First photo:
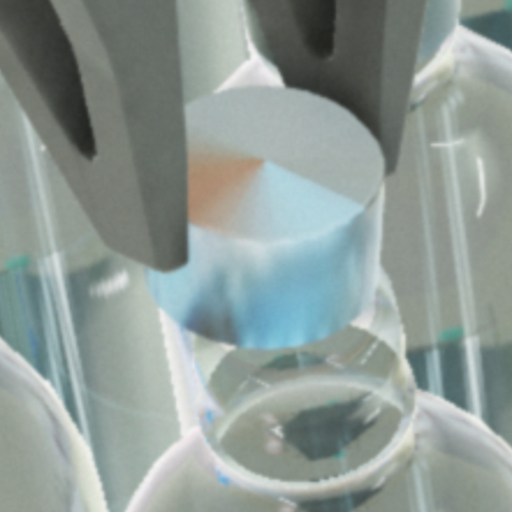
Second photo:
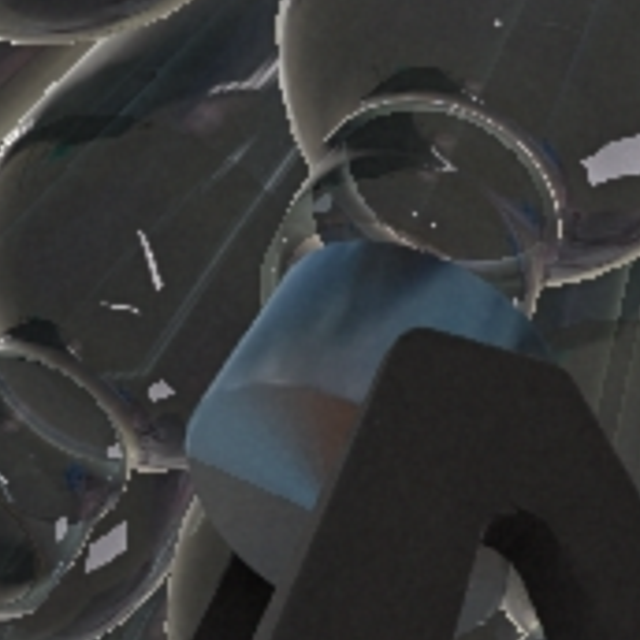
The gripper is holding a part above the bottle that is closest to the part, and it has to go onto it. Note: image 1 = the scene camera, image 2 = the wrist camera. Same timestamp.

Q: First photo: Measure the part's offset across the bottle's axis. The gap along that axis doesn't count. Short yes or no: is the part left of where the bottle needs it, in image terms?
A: Yes

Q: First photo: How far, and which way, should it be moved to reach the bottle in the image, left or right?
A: 3 mm right

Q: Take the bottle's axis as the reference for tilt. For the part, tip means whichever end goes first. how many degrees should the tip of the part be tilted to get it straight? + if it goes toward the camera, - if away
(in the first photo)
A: -2°

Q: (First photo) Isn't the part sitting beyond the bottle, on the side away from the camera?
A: Yes

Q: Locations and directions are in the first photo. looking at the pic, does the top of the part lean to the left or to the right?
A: right

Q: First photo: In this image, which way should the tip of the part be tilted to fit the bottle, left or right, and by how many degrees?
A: Right, 9 degrees

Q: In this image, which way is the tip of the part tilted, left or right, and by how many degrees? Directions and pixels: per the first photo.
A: Left, 9 degrees
